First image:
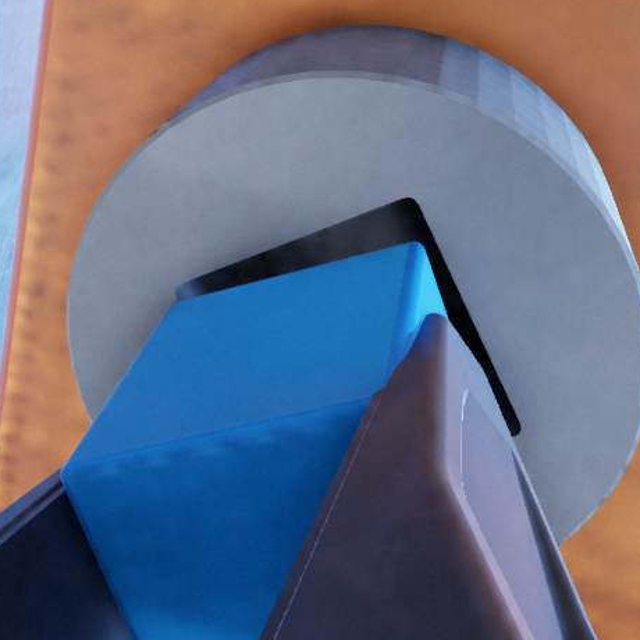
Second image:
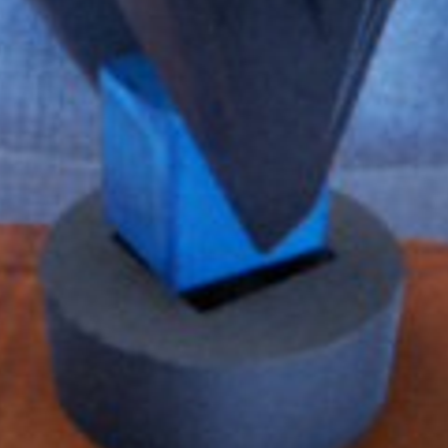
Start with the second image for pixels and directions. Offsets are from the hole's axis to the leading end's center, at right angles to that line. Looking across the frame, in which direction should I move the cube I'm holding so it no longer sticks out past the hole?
To the right.
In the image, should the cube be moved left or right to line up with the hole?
Right
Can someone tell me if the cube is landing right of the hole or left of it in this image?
It's landing left of it.
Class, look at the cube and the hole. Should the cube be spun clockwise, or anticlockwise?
anticlockwise
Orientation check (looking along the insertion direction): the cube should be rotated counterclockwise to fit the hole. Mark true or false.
True
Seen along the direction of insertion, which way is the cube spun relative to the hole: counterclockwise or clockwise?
It's spun clockwise.
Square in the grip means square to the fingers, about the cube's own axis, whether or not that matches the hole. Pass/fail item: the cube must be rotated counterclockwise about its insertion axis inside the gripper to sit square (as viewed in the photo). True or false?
True
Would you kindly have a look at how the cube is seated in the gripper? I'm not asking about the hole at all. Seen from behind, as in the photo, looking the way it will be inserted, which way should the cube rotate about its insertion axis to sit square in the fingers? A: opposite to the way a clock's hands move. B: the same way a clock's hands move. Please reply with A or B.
A
